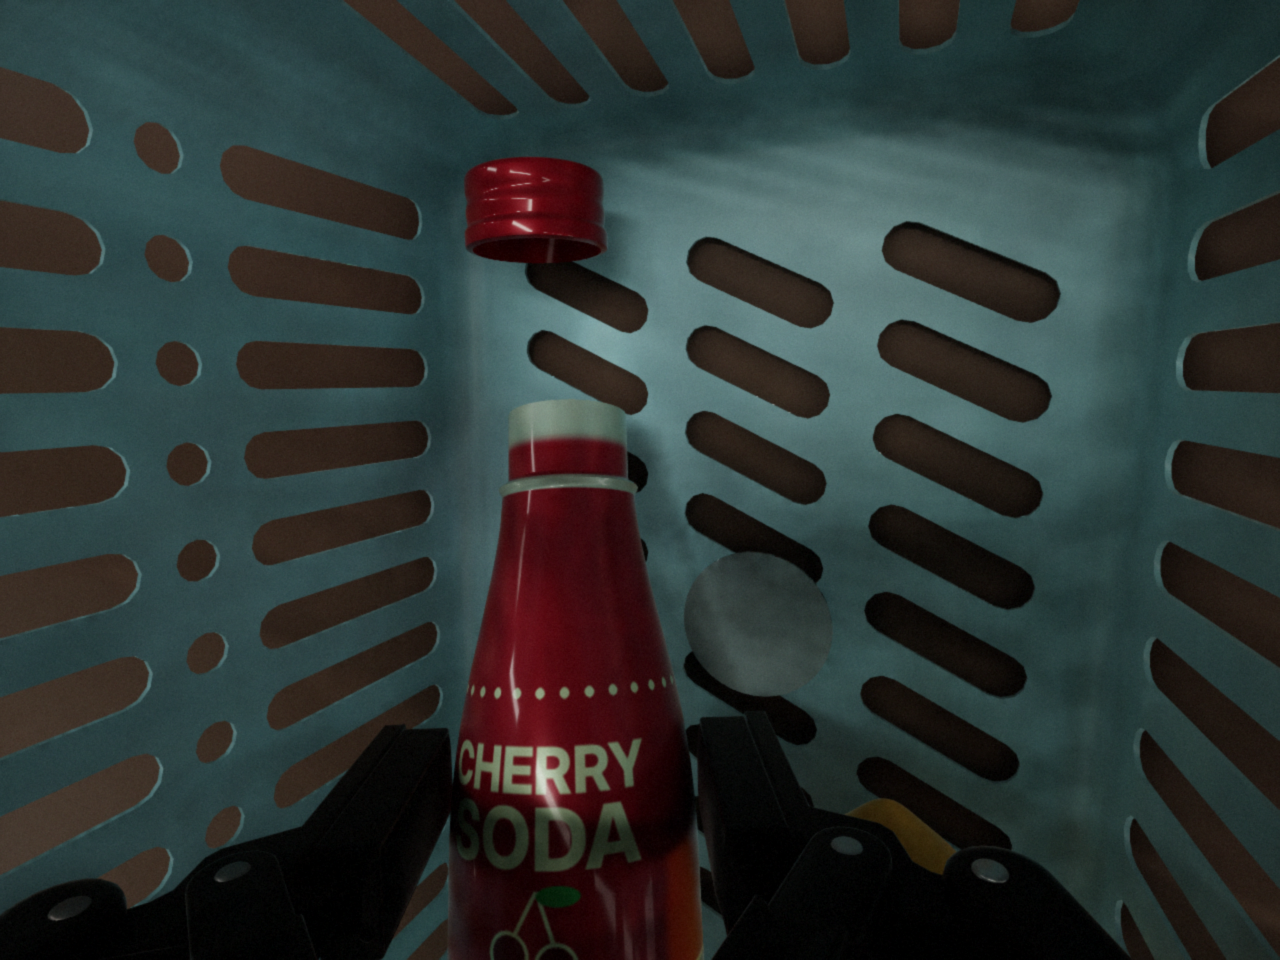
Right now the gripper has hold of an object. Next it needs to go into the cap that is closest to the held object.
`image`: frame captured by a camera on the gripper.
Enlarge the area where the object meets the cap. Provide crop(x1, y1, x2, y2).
crop(100, 140, 810, 850)
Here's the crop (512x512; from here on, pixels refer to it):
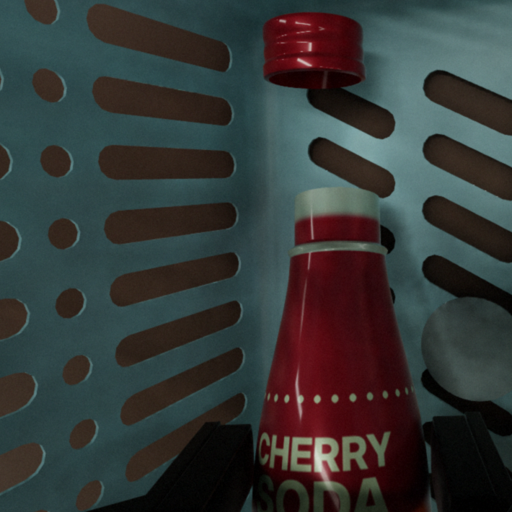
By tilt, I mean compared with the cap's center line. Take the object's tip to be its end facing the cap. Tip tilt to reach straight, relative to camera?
18.4° toward the camera.
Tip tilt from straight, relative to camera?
18.4° away from the camera.
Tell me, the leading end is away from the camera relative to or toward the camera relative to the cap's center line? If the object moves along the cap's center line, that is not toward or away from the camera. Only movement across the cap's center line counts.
Away
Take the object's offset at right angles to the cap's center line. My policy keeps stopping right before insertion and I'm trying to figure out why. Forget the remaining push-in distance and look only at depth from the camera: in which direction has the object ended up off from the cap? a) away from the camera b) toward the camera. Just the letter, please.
a
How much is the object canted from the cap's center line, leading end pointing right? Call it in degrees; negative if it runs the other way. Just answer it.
1.4
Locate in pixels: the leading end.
[337, 199]
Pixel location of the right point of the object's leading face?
[379, 199]
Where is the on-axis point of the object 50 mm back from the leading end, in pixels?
[340, 349]
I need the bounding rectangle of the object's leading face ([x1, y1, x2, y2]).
[294, 187, 378, 210]
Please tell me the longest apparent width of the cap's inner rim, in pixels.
93 px
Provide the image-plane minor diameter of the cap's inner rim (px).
18 px
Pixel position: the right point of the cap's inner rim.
[361, 80]
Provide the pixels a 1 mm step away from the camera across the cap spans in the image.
0.6
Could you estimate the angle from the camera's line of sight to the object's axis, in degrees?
74.0°
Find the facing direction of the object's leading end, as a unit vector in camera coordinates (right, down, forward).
[-0.04, -0.98, 0.18]
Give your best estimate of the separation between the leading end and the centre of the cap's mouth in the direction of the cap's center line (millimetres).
39 mm
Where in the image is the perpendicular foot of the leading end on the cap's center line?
[320, 200]
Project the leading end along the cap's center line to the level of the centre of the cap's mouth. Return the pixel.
[332, 82]
